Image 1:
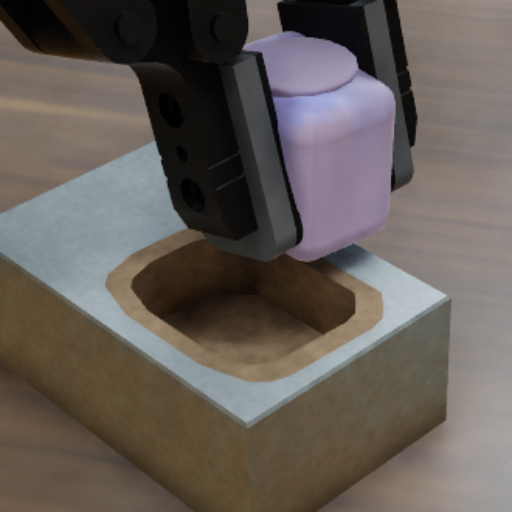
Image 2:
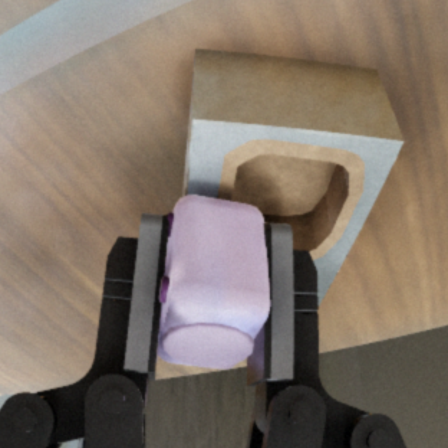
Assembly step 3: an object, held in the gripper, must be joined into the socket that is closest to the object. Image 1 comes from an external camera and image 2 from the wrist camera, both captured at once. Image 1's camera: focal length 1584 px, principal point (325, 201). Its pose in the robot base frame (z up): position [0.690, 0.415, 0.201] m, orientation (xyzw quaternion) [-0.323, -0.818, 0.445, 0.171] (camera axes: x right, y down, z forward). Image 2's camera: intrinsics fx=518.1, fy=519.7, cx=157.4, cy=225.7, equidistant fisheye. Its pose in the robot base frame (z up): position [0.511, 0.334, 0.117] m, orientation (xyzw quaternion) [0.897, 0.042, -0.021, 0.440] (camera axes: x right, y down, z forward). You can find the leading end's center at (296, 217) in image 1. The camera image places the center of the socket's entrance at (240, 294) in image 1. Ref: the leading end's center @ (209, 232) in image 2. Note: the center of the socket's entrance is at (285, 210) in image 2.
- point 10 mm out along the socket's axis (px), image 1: (238, 249)
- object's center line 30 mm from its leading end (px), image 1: (295, 79)
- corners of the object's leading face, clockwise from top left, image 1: (208, 200), (288, 165), (387, 234), (305, 273)
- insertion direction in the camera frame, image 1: [0.01, 0.84, 0.55]
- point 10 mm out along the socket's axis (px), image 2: (288, 240)
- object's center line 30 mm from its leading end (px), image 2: (208, 335)
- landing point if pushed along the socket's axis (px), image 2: (210, 217)
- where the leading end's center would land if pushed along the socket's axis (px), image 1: (297, 239)

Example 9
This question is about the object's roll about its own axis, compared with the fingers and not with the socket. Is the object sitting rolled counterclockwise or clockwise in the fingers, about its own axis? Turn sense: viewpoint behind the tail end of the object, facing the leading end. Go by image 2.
clockwise

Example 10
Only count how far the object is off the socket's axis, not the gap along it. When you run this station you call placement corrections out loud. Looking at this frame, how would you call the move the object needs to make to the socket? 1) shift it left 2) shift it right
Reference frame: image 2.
2

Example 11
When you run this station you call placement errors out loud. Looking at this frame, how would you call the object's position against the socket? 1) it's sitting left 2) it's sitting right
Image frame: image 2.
1

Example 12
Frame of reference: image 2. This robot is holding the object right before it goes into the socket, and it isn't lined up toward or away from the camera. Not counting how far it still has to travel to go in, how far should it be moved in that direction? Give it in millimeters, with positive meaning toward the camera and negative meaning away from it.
+1.7 mm

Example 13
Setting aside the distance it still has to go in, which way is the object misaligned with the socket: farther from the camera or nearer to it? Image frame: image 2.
Farther

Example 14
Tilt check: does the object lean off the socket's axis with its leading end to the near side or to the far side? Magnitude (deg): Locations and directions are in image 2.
far side, 1°

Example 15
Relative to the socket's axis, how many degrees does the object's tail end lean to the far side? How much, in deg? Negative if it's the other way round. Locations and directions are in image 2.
-1

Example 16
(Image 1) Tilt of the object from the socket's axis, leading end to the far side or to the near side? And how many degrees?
far side, 1°
